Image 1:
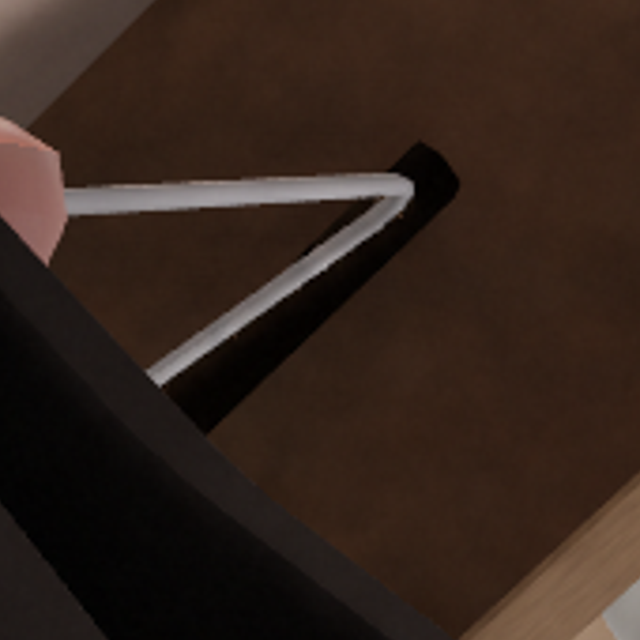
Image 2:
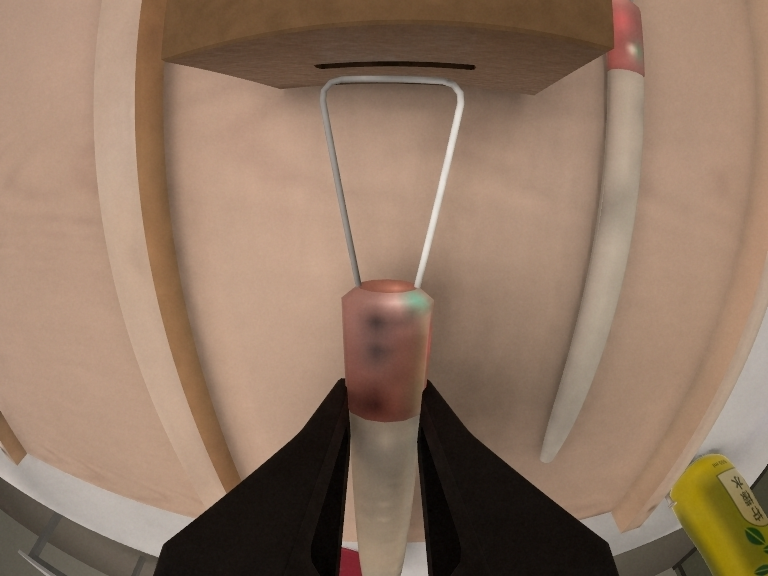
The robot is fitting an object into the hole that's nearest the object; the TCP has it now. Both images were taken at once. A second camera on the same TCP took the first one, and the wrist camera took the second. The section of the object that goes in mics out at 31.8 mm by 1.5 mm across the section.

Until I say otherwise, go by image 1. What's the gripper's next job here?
Turn the object 9° counterclockwise, as seen from its rear end. Then push it straight in.
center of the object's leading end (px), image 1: (254, 309)
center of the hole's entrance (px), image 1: (273, 325)
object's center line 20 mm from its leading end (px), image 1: (140, 298)
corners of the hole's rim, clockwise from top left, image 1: (84, 462), (424, 134), (468, 184), (125, 513)
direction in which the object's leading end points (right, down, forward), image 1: [0.36, 0.11, 0.93]
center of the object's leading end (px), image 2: (392, 75)
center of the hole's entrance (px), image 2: (393, 63)
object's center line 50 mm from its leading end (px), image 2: (388, 288)
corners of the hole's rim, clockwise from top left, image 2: (311, 64), (477, 65), (475, 70), (319, 69)
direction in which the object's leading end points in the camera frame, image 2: [0.01, -0.92, -0.39]
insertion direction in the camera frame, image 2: [0.03, -0.92, -0.39]
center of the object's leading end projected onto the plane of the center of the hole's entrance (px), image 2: (392, 65)
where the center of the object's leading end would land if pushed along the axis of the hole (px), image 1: (266, 311)
